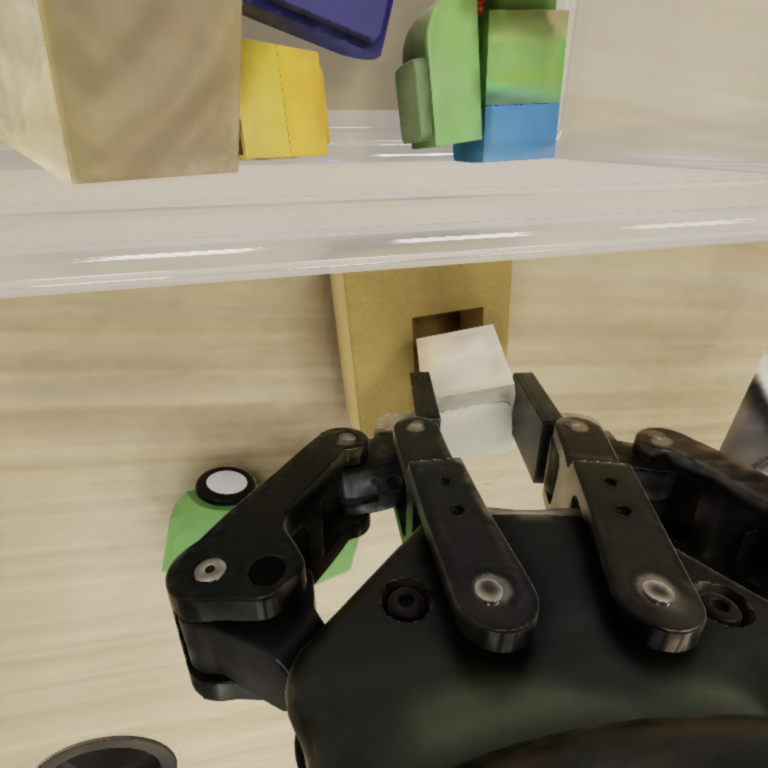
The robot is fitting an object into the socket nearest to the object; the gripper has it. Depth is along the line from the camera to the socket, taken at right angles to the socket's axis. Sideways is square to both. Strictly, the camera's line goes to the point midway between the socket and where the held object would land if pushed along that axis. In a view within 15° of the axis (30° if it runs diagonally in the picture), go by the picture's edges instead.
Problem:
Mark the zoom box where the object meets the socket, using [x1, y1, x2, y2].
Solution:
[370, 280, 550, 460]
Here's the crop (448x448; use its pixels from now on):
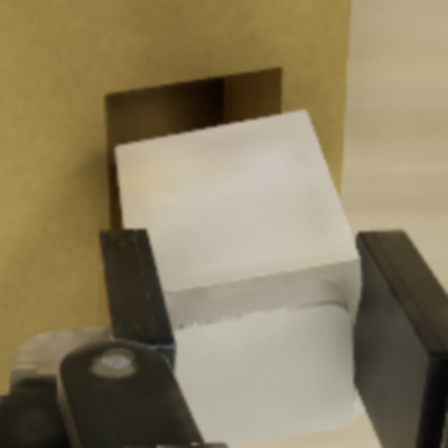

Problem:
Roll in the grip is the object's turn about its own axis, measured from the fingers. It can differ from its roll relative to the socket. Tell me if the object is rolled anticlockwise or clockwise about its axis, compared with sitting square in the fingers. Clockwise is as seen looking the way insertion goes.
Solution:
anticlockwise
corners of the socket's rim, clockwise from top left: (104, 94), (282, 66), (277, 234), (112, 265)
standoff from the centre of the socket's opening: 0.97 cm
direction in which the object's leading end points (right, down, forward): [-0.01, -0.64, 0.77]

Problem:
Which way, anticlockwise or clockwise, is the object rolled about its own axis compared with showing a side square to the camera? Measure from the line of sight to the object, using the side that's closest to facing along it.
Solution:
clockwise
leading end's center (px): (220, 202)
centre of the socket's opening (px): (195, 168)

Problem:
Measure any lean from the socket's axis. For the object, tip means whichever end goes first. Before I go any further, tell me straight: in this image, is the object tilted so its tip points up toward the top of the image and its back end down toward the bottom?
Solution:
Yes

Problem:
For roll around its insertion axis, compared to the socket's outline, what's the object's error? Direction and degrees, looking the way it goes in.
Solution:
Counterclockwise 11°

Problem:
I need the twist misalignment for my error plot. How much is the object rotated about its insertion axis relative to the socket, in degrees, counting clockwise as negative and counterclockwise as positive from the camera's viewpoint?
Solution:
11°

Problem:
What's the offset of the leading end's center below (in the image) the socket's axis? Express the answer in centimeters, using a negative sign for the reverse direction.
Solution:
0.13

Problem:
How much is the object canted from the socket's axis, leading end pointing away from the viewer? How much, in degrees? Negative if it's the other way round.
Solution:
0
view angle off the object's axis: 38 degrees
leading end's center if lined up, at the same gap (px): (216, 188)
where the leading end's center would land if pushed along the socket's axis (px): (199, 182)
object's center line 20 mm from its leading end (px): (237, 277)

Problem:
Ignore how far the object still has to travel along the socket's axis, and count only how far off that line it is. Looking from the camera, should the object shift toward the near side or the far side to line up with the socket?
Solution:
Near side

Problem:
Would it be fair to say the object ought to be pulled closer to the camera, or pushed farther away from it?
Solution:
pulled
